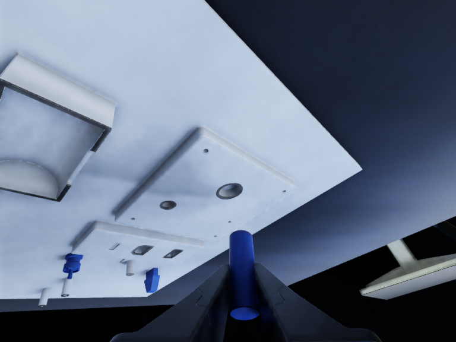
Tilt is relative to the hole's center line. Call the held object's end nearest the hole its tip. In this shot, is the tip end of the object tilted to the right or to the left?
It's tilted to the right.

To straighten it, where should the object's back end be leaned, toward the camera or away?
It should be leaned away from the camera.

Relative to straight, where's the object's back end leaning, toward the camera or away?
It's leaning toward the camera.

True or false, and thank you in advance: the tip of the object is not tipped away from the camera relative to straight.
False
